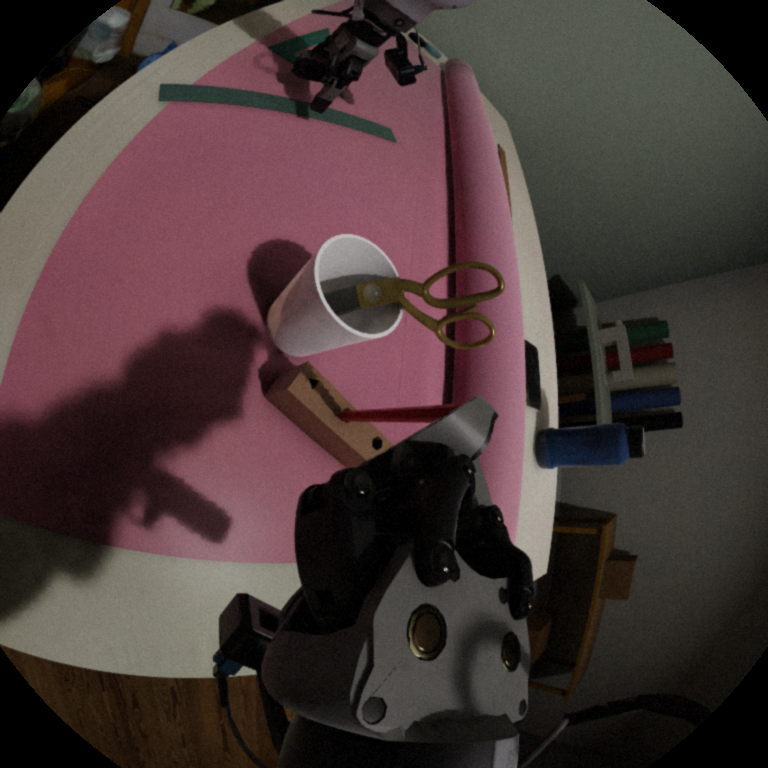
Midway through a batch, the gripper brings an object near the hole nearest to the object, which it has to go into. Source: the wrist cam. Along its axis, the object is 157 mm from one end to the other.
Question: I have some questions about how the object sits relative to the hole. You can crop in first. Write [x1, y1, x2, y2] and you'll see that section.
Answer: [300, 350, 400, 450]
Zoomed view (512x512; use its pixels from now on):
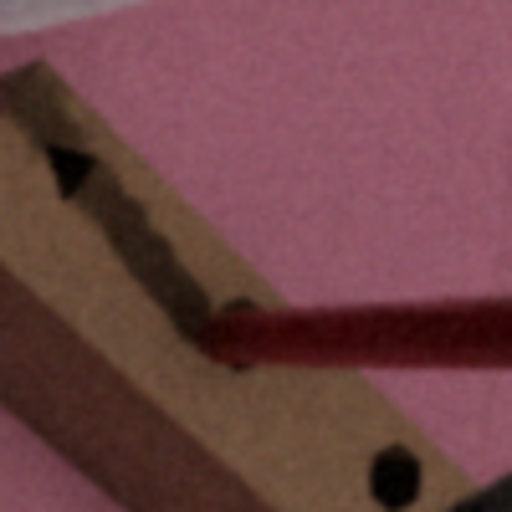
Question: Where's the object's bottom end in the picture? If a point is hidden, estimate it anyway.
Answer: (219, 337)
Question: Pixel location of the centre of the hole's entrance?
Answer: (241, 333)
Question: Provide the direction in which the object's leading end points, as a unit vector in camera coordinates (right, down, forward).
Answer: [-0.48, 0.10, 0.87]
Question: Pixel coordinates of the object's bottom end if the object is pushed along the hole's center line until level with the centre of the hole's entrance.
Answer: (208, 339)
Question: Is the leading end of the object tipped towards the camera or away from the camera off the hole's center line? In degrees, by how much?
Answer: away, 13.3 degrees
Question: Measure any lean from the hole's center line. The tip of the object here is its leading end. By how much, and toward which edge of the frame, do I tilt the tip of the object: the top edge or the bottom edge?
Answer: 1.9° toward the bottom edge
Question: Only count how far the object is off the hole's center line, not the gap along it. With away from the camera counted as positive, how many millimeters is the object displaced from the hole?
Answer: -6.8 mm
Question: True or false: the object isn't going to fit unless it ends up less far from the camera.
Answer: False
